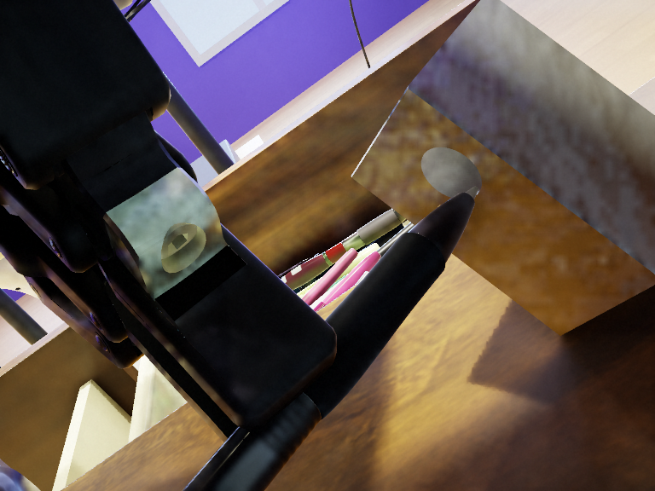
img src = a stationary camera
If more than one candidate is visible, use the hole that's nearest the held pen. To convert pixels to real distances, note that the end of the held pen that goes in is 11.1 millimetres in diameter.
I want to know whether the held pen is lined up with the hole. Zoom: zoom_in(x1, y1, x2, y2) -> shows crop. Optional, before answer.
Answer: zoom_in(340, 70, 580, 310)
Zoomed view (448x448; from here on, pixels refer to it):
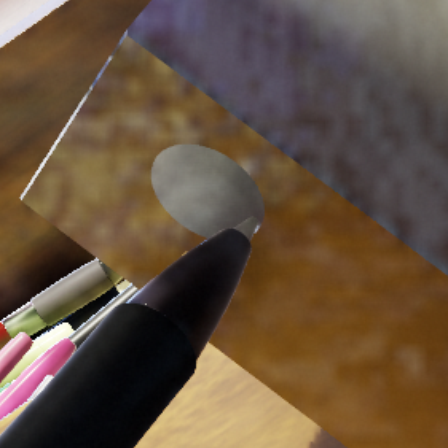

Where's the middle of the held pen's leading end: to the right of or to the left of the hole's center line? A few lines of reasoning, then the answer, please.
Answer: Leading end at x=254, y=219, hole at x=206, y=194
Gap along the axis ≈ 0.6 mm
Pushed straight in, it lands at x=256, y=216
Its miss has a component of 54.0 px right
Scale that way ≈ 8.76 px/mm
Offset = 54.0 / 8.76 = 6.2 mm
=> right

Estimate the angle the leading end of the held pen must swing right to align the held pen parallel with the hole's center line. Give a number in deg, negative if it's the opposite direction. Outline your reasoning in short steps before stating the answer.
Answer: Leading end at x=254, y=219
30 mm back along its center line: x=108, y=393
If it were straight, that would be at x=128, y=405
The difference has a component of 22.9 px left
At about 9.79 px/mm, that's 22.9 / 9.79 = 2.3 mm
Its back end leans asin(2.3 / 30) = 4° that way, so its leading end points right
=> -4

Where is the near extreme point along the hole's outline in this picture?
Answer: x=230, y=158

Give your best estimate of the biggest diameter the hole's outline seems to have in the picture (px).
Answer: 125 px

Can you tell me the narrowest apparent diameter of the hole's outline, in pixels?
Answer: 82 px

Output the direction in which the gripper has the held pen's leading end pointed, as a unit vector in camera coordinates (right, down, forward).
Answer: [0.60, -0.64, 0.48]

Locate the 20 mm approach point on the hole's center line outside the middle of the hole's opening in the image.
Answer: x=123, y=309

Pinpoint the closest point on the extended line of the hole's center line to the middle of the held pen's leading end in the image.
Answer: x=204, y=197

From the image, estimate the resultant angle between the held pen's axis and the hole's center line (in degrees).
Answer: 5 degrees
